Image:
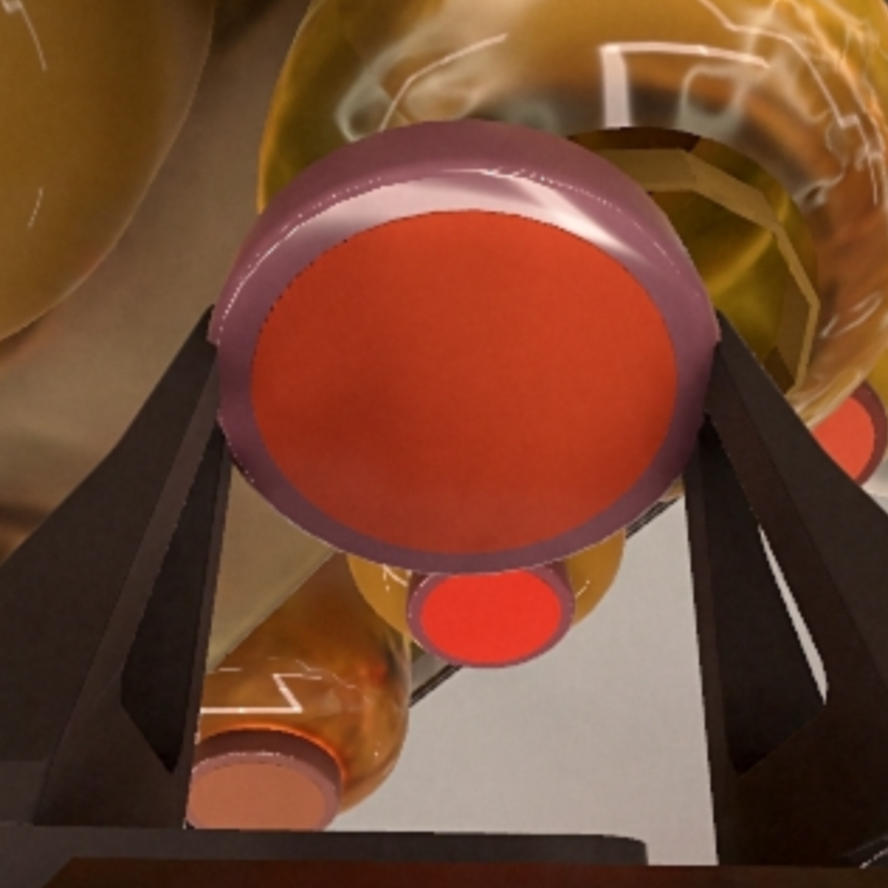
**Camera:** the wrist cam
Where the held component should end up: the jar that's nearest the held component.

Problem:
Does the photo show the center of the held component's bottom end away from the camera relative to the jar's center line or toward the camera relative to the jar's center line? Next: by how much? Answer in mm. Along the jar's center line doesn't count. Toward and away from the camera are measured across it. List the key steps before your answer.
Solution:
Leading end at [461, 341], jar at [626, 351]
Gap along the axis ≈ 7.7 mm
Pushed straight on, it lands at [460, 314]
Its miss has a component of 63.8 px toward the camera
Scale that way ≈ 5.11 px/mm
Offset = 63.8 / 5.11 = 12.5 mm
Answer: 12.5 mm toward

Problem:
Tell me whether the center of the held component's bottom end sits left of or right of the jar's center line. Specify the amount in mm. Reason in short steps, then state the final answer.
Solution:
Leading end at [461, 341], jar at [626, 351]
Gap along the axis ≈ 7.7 mm
Pushed straight on, it lands at [460, 314]
Its miss has a component of 157.8 px left
Scale that way ≈ 6.22 px/mm
Offset = 157.8 / 6.22 = 25.4 mm
Answer: 25.4 mm left
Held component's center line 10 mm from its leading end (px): [463, 380]
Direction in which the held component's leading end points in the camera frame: [-0.02, -0.53, 0.85]
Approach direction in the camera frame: [-0.02, -0.54, 0.84]
